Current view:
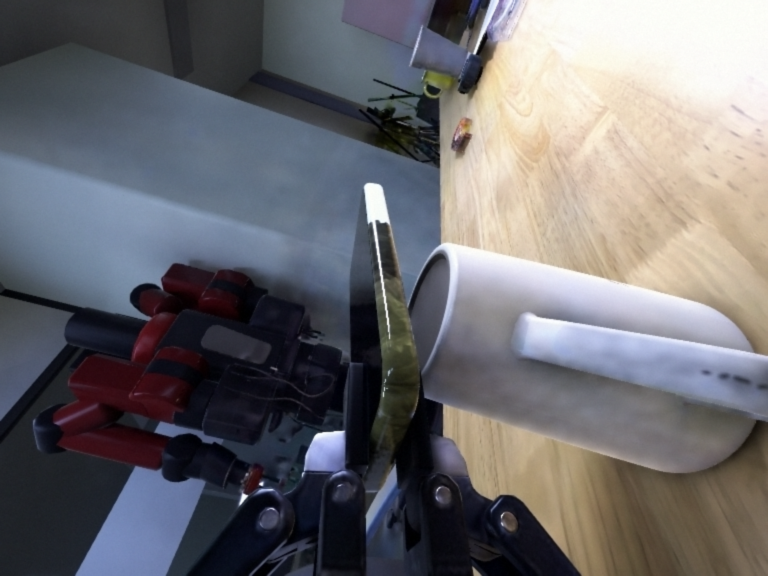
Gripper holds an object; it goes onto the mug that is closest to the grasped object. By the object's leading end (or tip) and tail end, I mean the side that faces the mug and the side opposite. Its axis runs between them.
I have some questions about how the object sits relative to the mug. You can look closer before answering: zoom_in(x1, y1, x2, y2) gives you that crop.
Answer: zoom_in(100, 60, 570, 530)
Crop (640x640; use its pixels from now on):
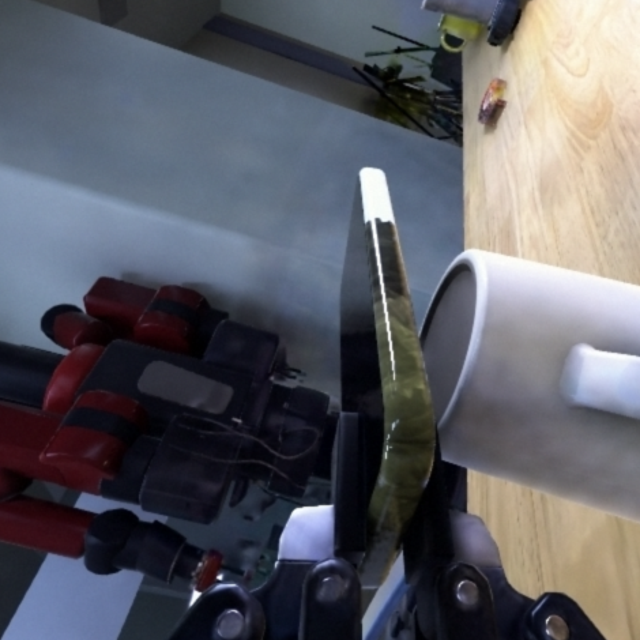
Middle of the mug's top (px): [437, 347]
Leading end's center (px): [385, 336]
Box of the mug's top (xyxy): [404, 248, 480, 450]
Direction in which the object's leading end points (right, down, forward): [0.98, 0.09, 0.18]
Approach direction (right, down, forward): [0.95, 0.27, 0.14]
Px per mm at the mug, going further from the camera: 0.8
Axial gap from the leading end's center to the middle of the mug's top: 14.9 mm
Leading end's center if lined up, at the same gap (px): [395, 335]
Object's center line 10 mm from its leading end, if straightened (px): [359, 328]
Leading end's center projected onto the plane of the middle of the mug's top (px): [424, 346]
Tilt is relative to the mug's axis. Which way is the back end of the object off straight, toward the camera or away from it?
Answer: Toward the camera, by 2°.
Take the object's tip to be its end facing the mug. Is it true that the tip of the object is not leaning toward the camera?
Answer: Yes
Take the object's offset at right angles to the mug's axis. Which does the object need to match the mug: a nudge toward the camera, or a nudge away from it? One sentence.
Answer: It needs a nudge toward the camera.
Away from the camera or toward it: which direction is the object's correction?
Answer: Toward the camera.
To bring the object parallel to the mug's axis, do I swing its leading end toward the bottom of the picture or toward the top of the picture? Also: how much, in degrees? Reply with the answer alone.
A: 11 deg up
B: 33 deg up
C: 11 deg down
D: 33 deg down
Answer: C
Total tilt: 11 deg
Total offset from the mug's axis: 18.2 mm
